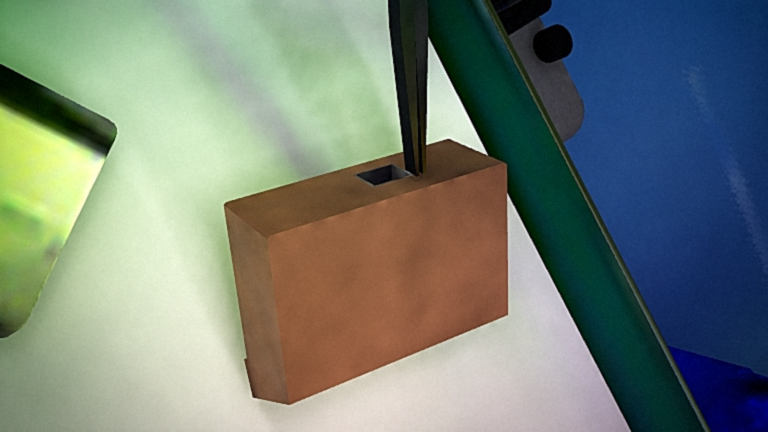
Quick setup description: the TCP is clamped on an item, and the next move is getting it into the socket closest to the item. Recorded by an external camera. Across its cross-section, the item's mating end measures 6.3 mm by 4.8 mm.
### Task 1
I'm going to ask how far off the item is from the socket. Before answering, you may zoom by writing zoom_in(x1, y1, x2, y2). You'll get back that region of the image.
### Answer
zoom_in(290, 10, 520, 240)
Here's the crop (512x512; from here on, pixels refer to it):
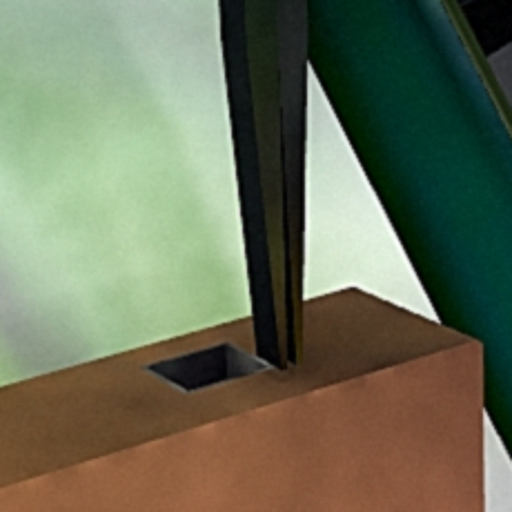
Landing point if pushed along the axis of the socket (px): x=280, y=374
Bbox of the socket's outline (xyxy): [146, 344, 269, 391]
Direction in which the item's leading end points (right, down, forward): [0.06, 0.88, 0.47]
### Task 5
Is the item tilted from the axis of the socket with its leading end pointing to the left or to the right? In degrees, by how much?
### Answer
0°
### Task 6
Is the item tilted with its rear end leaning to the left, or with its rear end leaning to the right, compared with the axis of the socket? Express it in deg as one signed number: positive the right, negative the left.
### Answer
0
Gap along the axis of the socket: 2 mm
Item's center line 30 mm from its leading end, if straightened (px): x=264, y=92
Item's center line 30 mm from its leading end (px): x=267, y=97
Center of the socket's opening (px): x=207, y=367
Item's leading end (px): x=279, y=359
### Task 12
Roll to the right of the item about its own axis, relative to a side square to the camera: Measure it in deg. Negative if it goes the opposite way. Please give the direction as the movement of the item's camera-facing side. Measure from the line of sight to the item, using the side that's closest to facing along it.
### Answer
34
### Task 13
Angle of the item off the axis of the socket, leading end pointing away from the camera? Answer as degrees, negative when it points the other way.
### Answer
4
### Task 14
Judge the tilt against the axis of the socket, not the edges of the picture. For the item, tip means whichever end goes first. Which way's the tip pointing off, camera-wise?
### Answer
Away from the camera.
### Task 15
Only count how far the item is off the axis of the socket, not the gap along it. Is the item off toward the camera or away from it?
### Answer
toward
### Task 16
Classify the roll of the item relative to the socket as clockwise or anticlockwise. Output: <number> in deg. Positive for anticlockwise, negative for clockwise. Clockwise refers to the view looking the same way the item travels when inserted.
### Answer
1
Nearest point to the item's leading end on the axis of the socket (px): x=206, y=352
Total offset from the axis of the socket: 9 mm
